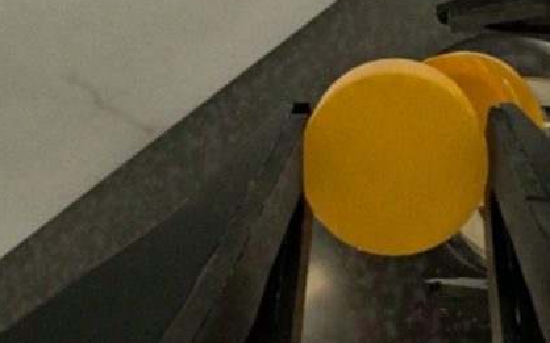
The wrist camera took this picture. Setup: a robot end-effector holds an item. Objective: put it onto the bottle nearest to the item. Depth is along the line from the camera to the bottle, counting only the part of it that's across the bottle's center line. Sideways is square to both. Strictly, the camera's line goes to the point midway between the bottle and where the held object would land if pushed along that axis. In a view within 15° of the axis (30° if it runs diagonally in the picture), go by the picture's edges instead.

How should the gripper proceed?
Swing the item's back end 12° up in the image and 25° farther from the camera, pivoting on its leading end. Shift the item 8.5 mm up in the image and 3.1 mm closer to the camera. Then guide it straight on.
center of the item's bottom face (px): (394,143)
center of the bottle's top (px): (449,117)
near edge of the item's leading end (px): (473,175)
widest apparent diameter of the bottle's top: 134 px
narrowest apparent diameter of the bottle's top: 127 px
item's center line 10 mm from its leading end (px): (393,160)
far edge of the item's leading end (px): (315,111)
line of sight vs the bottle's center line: 15°
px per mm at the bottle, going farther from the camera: 5.2
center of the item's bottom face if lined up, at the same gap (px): (433,106)
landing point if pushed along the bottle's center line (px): (414,150)
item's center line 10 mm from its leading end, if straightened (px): (375,136)
